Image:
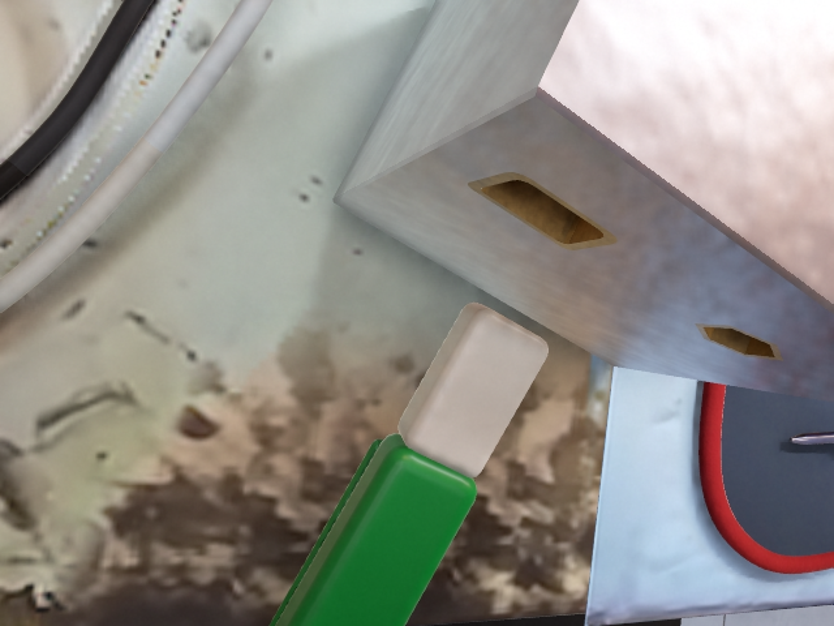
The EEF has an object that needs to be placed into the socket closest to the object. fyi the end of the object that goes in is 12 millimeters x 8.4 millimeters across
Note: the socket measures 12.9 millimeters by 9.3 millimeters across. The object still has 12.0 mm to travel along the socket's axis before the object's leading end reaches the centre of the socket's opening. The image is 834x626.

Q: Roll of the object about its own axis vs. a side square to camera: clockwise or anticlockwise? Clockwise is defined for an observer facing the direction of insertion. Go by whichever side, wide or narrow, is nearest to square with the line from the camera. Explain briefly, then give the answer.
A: Across its leading end, its midline runs from [474, 300] to [545, 340]
Square to the camera, that would run from [472, 299] to [549, 342]
So it's rolled about 22° clockwise
Answer: Clockwise

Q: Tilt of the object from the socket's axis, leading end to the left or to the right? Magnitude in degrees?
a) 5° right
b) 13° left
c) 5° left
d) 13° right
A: a

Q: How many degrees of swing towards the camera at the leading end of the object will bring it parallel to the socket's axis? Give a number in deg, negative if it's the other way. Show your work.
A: If it were straight, the object would be seen about 79° from end-on
It's seen about 89° from end-on
Its back end leans 89 - 79 = 10° further from the camera, so its leading end points nearer to the camera
Answer: -10

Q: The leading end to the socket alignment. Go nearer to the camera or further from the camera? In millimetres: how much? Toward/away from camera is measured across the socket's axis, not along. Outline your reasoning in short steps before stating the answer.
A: Leading end at [510, 320], socket at [543, 213]
Gap along the axis ≈ 12.0 mm
Pushed straight in, it lands at [554, 226]
Its miss has a component of 7.2 px further from the camera
Scale that way ≈ 3.11 px/mm
Offset = 7.2 / 3.11 = 2.3 mm
Answer: 2.3 mm nearer

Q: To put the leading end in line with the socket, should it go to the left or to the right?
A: Left

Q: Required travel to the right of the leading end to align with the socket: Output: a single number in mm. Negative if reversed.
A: -1.7

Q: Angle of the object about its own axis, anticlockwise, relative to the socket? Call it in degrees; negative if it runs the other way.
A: 5

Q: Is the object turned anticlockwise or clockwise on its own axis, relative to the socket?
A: Anticlockwise

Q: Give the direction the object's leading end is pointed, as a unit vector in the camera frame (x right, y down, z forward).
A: [0.49, -0.87, -0.04]

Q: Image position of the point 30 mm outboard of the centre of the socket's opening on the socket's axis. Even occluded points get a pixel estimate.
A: [425, 464]

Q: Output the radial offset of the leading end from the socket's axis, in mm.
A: 2.9
